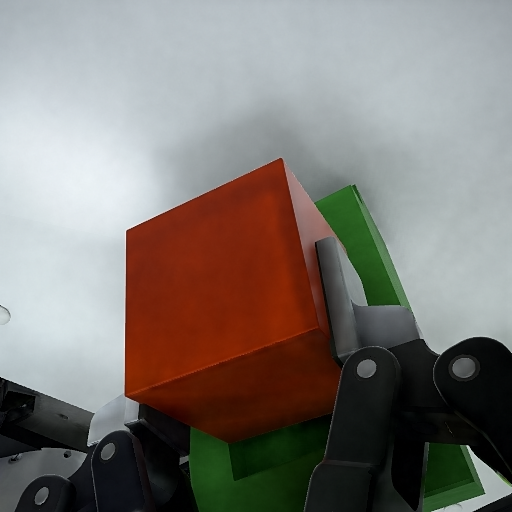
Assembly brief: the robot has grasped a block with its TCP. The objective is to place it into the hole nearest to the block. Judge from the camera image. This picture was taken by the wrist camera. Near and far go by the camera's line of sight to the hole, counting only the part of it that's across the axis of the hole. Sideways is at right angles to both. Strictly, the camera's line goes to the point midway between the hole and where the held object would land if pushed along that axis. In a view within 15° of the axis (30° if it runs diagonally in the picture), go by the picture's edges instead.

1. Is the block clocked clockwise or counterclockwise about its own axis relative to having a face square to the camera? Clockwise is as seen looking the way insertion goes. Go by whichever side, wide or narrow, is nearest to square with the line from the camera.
Clockwise

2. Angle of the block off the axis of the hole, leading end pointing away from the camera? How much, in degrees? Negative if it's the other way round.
1

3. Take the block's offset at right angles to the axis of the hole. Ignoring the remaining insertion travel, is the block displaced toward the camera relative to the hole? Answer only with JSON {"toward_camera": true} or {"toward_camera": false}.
{"toward_camera": false}

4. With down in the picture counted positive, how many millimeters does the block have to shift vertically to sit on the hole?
5.7 mm

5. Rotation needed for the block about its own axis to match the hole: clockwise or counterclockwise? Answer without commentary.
Counterclockwise

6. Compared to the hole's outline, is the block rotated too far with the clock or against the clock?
with

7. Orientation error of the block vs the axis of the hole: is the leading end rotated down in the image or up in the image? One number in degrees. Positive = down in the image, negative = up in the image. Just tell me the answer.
-1

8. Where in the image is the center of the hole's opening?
(292,369)

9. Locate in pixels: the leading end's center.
(290,342)

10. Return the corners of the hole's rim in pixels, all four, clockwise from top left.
(210,330), (344,268), (399,419), (233,481)

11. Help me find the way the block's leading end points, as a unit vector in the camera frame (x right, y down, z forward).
[0.46, 0.48, 0.75]

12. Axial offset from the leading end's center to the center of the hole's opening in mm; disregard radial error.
4.7 mm

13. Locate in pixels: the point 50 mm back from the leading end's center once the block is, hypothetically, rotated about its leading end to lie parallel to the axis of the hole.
(206,265)

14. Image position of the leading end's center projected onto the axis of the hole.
(286,363)

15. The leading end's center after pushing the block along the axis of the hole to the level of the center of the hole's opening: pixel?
(296,348)
